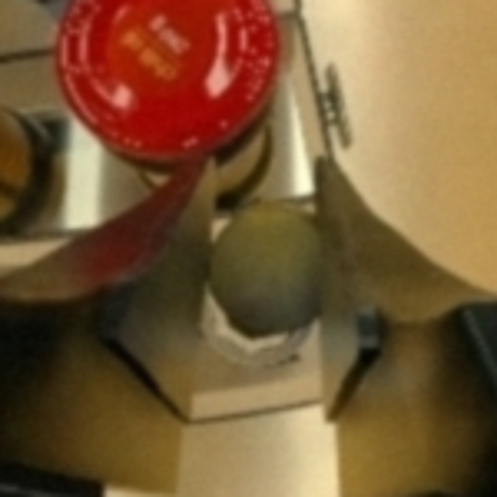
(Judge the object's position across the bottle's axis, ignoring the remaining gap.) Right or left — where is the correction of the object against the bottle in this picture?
Left
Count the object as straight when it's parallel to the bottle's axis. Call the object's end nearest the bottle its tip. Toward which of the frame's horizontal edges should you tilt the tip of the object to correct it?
Toward the bottom edge
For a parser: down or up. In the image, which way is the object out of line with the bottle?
up
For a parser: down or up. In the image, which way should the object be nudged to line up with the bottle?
down
